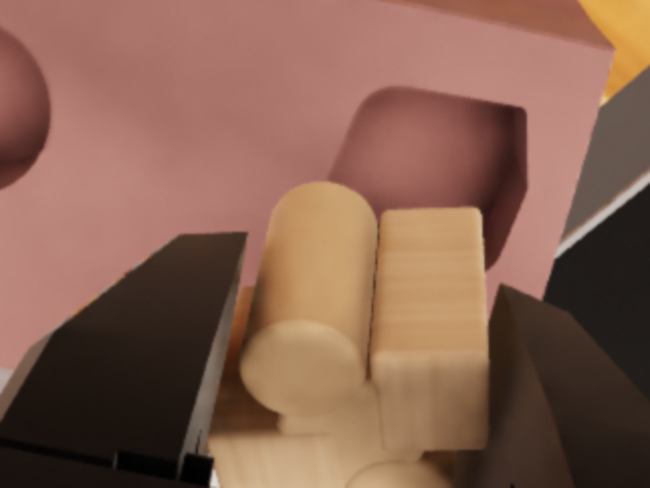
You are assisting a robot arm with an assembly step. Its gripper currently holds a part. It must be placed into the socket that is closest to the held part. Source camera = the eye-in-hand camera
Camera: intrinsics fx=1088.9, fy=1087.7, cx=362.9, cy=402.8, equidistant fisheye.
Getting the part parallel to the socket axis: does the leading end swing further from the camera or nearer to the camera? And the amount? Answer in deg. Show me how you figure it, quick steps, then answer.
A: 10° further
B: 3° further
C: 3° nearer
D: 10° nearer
If it were straight, the part would be seen about 26° from end-on
It's seen about 36° from end-on
Its back end leans 36 - 26 = 10° further from the camera, so its leading end points nearer to the camera
=> A
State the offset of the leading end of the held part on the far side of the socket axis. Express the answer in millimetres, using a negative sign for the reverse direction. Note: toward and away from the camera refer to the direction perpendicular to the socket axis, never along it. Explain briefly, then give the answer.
Leading end at (361, 282), socket at (426, 183)
Gap along the axis ≈ 33.6 mm
Pushed straight in, it lands at (363, 181)
Its miss has a component of 5.8 px nearer to the camera
Scale that way ≈ 6.38 px/mm
Offset = 5.8 / 6.38 = 0.9 mm
=> -0.9
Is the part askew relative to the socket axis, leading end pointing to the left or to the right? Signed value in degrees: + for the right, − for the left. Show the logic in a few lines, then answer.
Leading end at (361, 282)
20 mm back along its center line: (350, 396)
If it were straight, that would be at (360, 369)
The difference has a component of 12.4 px to the left
At about 9.73 px/mm, that's 12.4 / 9.73 = 1.3 mm
Its back end leans asin(1.3 / 20) = 4° that way, so its leading end points to the right
=> 4
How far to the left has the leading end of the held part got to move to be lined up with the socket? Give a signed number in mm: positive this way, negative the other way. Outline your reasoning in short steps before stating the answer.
Leading end at (361, 282), socket at (426, 183)
Gap along the axis ≈ 33.6 mm
Pushed straight in, it lands at (363, 181)
Its miss has a component of 62.9 px to the left
Scale that way ≈ 6.88 px/mm
Offset = 62.9 / 6.88 = 9.1 mm
=> -9.1
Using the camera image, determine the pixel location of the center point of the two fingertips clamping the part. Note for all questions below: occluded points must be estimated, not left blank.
(351, 359)
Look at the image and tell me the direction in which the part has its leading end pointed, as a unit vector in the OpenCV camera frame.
[0.06, -0.67, 0.74]
